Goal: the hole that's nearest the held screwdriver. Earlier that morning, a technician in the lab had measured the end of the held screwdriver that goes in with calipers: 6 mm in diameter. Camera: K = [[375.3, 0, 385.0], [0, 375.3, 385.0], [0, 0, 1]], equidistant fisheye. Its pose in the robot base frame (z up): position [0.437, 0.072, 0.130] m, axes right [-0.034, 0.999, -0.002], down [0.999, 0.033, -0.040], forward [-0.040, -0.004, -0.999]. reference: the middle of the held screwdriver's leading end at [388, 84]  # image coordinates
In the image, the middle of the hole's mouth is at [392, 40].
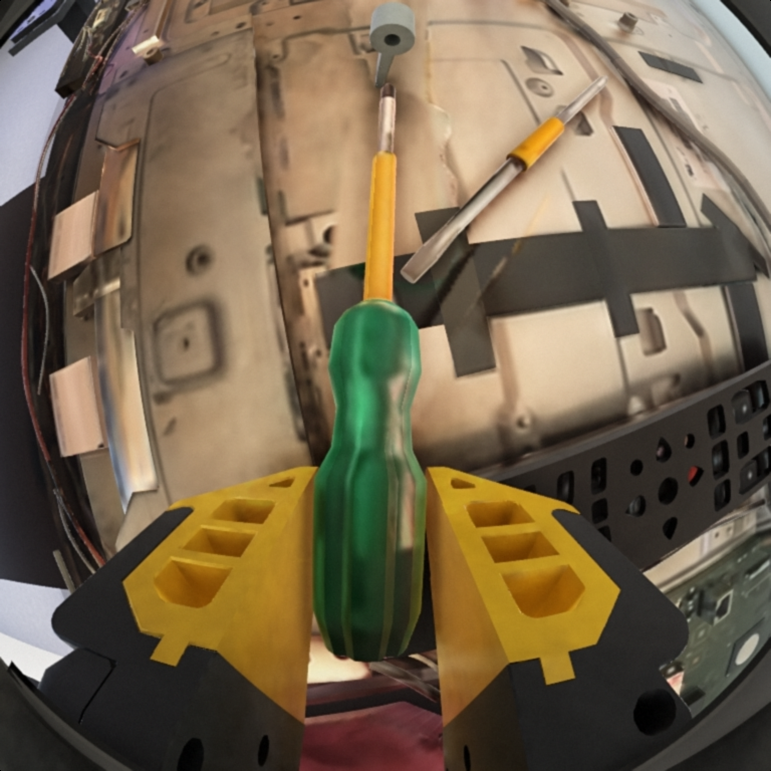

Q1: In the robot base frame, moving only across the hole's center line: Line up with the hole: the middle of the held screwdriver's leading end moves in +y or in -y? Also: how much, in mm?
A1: +y, 0.9 mm
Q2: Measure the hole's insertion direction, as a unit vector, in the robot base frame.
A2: [-1.00, 0.00, 0.00]
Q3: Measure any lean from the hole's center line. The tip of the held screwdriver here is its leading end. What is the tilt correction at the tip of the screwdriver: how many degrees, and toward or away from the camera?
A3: 10° toward the camera
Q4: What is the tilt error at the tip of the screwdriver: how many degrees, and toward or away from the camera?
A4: 10° away from the camera
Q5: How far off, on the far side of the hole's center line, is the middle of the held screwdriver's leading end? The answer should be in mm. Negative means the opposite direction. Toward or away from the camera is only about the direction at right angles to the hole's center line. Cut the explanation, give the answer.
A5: 12.2
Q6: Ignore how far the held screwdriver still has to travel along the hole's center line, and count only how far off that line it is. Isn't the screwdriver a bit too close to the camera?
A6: No
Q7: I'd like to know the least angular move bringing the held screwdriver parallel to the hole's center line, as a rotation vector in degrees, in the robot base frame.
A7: [0, 10, 0]
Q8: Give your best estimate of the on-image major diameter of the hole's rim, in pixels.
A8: 17 px
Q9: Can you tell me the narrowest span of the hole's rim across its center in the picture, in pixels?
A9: 12 px
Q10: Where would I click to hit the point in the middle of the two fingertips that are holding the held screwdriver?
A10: [371, 482]
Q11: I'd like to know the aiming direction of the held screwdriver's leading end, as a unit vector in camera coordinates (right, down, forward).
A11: [0.03, -0.98, 0.22]
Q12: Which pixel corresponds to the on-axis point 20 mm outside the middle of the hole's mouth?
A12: [390, 67]
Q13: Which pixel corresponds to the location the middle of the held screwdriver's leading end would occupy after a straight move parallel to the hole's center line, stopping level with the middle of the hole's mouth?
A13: [389, 60]
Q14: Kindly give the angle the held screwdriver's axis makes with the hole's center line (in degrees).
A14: 10°
